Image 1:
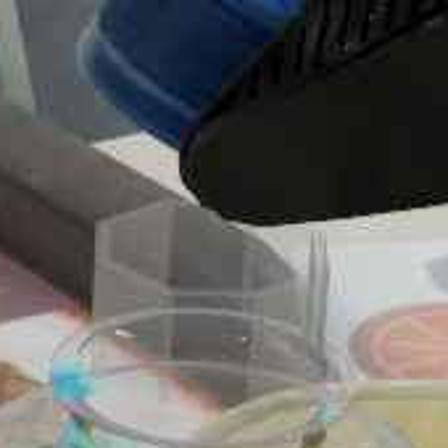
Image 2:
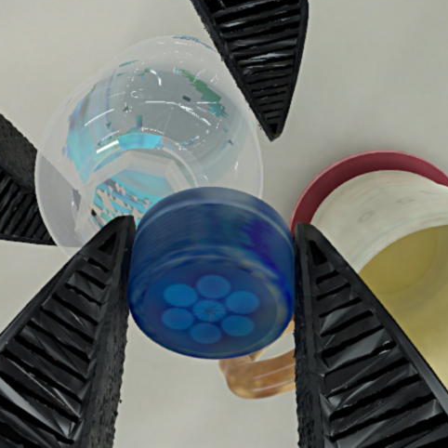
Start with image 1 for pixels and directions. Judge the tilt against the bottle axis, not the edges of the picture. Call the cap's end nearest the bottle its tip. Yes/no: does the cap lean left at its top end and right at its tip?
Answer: no
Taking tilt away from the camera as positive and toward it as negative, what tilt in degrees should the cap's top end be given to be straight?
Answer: -4.2°
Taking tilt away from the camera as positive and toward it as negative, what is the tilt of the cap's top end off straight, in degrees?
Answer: +4.2°
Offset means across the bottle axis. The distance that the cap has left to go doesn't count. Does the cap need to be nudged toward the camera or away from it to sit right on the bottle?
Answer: Toward it
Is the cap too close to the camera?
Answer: No.
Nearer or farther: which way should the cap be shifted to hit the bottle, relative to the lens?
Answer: Nearer
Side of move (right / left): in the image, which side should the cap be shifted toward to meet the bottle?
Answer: Right
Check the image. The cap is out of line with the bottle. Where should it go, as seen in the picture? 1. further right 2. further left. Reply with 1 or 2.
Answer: 1
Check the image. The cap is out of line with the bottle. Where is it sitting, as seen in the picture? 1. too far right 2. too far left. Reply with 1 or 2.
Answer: 2
